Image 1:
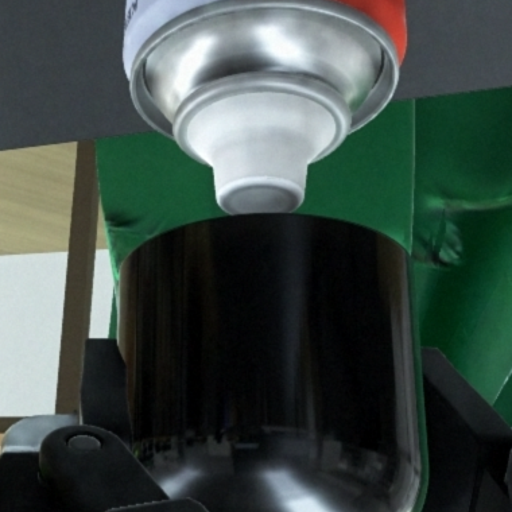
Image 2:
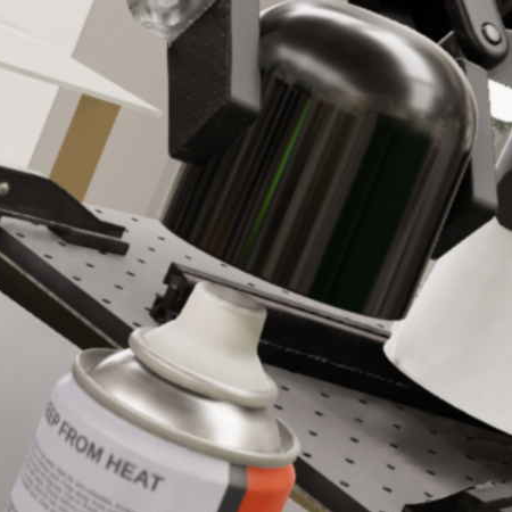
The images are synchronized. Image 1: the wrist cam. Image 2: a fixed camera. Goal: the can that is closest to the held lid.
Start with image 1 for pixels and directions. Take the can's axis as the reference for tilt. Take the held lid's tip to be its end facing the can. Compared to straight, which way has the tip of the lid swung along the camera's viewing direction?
Away from the camera
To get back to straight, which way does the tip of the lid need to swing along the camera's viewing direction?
Toward the camera
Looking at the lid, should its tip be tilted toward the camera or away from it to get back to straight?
toward
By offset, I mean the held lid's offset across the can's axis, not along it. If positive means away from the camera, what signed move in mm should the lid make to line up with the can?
-10 mm
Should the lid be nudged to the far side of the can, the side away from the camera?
No
